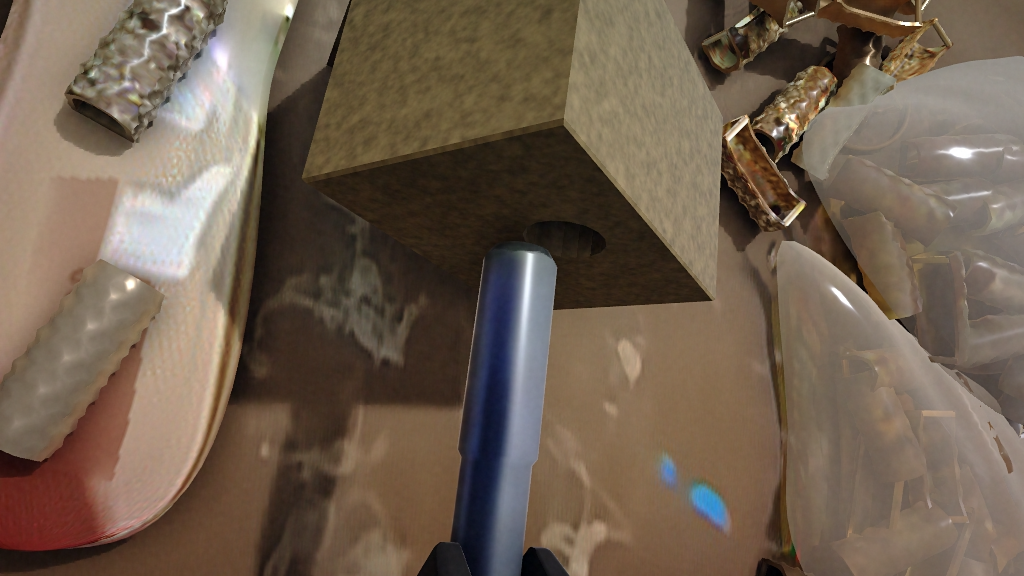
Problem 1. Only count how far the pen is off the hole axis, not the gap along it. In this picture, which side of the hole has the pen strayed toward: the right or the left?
It has strayed toward the left.

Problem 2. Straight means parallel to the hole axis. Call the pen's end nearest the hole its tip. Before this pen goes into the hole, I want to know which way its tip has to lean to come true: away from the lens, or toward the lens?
Away from the lens
